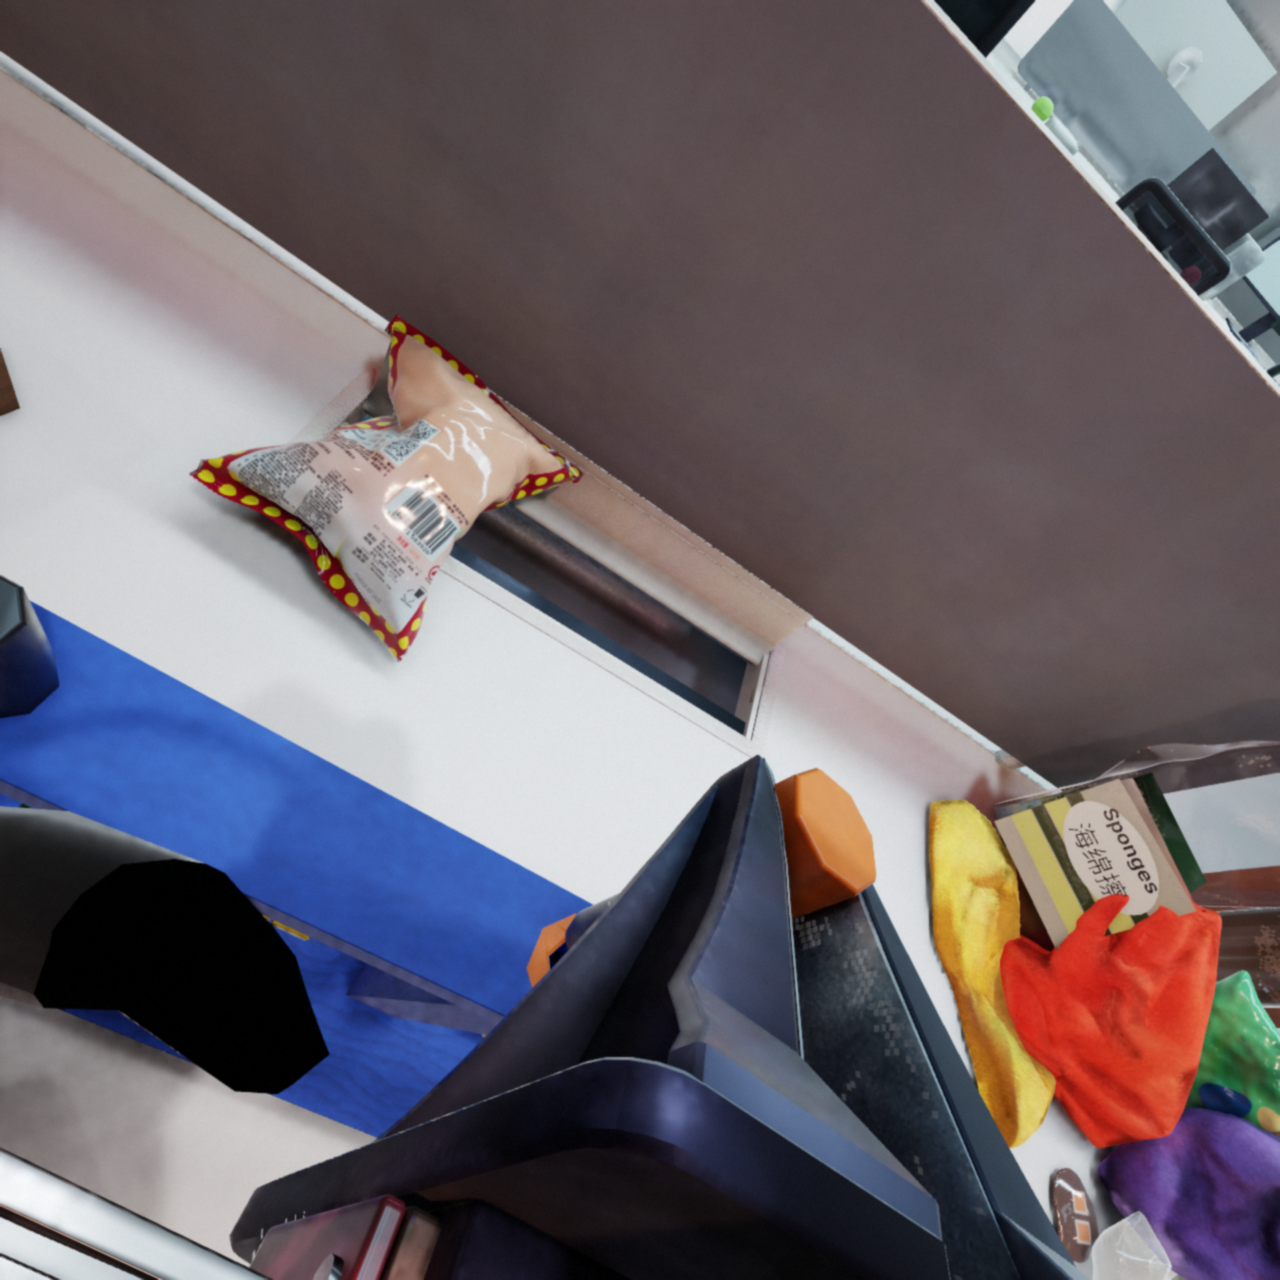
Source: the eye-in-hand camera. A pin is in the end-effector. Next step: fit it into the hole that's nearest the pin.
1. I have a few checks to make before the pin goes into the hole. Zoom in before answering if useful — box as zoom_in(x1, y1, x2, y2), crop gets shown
zoom_in(480, 840, 700, 1060)
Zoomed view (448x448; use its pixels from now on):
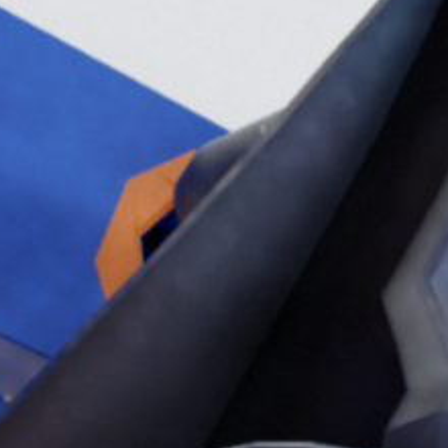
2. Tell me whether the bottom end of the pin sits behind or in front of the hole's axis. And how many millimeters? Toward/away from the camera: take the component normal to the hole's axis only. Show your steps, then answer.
Leading end at [196, 202], hole at [191, 260]
Gap along the axis ≈ 13.9 mm
Pushed straight in, it lands at [145, 208]
Its miss has a component of 45.3 px toward the viewer
Scale that way ≈ 7.93 px/mm
Offset = 45.3 / 7.93 = 5.7 mm
Answer: in front, 5.7 mm
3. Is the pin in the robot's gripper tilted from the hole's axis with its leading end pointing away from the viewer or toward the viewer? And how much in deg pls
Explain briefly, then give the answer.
Leading end at [196, 202]
10 mm back along its center line: [254, 177]
If it were straight, that would be at [238, 197]
The difference has a component of 19.0 px away from the viewer
At about 8.64 px/mm, that's 19.0 / 8.64 = 2.2 mm
Its tail end leans asin(2.2 / 10) = 13° that way, so its leading end points toward the viewer
Answer: toward, 13°
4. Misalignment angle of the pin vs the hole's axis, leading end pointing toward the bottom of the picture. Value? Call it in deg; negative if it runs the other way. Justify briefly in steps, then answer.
Leading end at [196, 202]
10 mm back along its center line: [254, 177]
If it were straight, that would be at [238, 197]
The difference has a component of 19.4 px toward the top of the picture
At about 10.6 px/mm, that's 19.4 / 10.6 = 1.8 mm
Its tail end leans asin(1.8 / 10) = 10° that way, so its leading end points toward the bottom of the picture
Answer: 10
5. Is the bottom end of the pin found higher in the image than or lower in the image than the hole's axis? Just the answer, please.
higher
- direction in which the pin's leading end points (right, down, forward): [-0.66, 0.51, 0.55]
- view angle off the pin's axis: 40°
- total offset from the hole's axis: 8.2 mm
